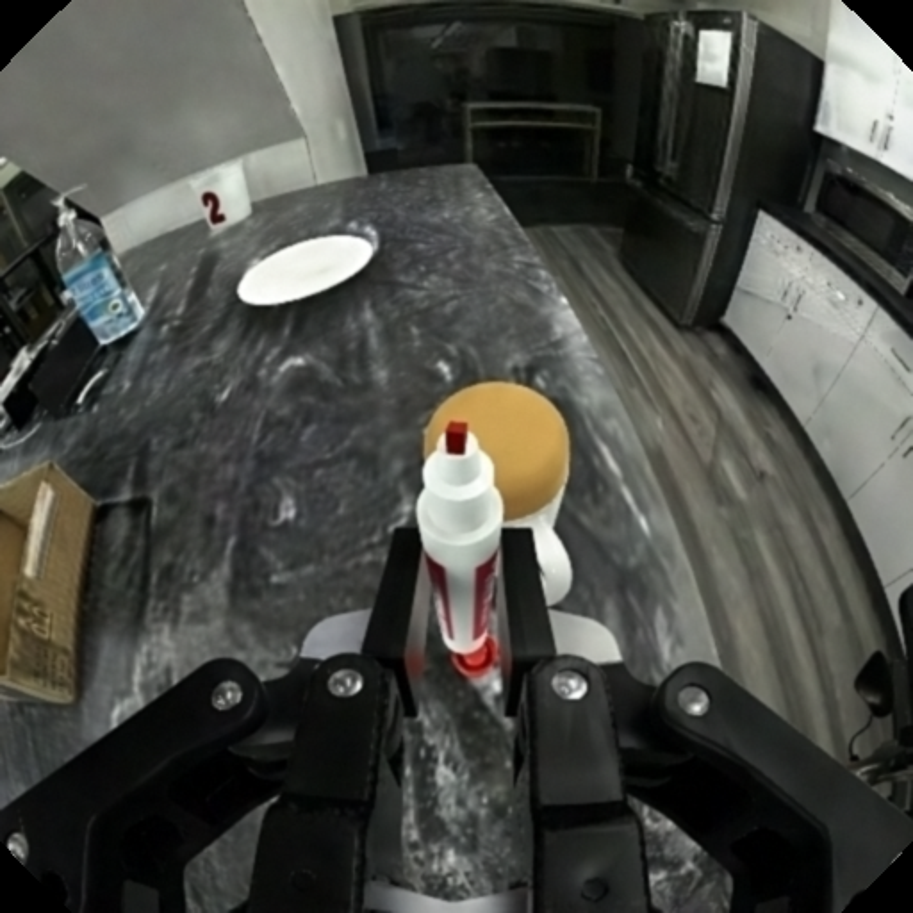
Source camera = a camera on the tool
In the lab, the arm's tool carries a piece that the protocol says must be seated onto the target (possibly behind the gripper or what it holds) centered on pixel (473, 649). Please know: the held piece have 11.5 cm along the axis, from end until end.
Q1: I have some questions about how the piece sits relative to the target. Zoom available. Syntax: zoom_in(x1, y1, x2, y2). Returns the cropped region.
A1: zoom_in(380, 560, 560, 740)
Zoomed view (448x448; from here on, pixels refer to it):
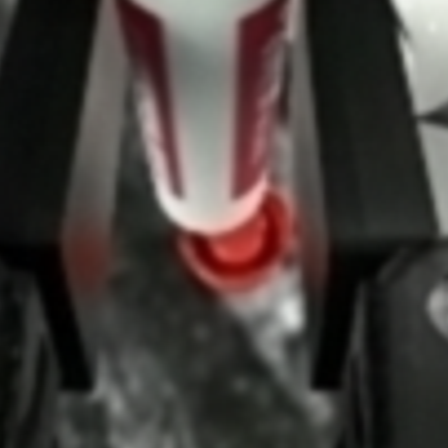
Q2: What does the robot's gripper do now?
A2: Swing the piece's back end 3° toward the bottom of the picture, pivoting on its leading end. Move the piece 4 mm to the right and 6 mm toward the bottom of the picture. Then guide it straight on.
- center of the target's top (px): (233, 223)
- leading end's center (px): (210, 183)
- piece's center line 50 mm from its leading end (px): (206, 68)
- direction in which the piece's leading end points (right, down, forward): [0.03, 0.64, 0.77]
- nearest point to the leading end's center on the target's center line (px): (233, 220)
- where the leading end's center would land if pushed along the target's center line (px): (210, 185)
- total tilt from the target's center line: 4°
